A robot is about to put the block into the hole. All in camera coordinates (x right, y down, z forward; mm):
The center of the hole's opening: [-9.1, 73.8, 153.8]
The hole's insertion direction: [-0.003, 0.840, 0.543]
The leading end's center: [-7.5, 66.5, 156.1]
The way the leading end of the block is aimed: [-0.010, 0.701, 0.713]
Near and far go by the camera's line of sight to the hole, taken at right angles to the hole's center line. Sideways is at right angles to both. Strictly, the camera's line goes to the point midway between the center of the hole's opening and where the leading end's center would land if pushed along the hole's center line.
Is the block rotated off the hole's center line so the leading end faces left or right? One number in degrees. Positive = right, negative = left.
+1

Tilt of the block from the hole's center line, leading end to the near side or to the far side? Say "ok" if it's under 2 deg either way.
Far side

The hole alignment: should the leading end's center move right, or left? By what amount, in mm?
2 mm left

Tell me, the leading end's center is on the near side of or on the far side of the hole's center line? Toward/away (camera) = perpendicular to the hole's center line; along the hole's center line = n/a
Far side
